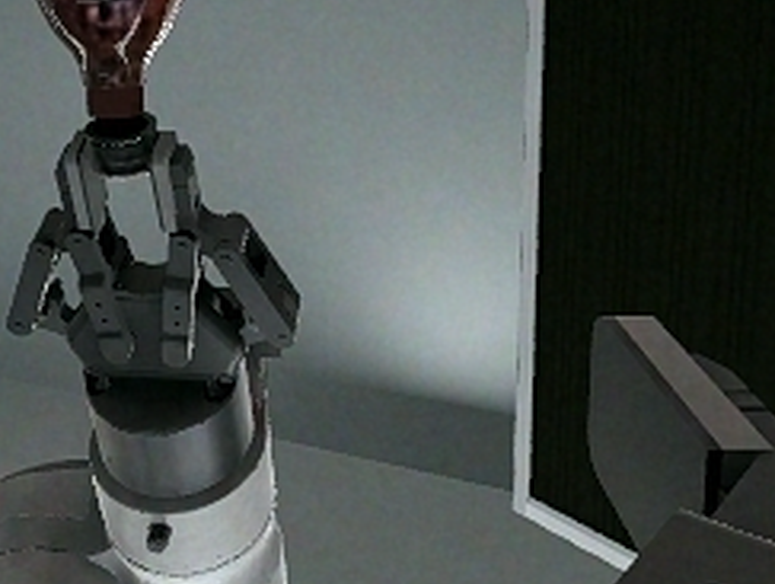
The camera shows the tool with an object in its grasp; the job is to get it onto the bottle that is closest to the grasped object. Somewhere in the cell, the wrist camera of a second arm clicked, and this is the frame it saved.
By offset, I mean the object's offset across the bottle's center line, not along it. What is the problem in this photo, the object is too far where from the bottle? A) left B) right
B
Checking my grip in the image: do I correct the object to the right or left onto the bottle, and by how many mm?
Left, 2 mm
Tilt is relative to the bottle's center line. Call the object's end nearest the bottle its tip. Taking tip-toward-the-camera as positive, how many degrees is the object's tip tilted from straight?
12 degrees
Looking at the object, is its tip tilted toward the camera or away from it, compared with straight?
toward
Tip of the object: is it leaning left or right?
Left.
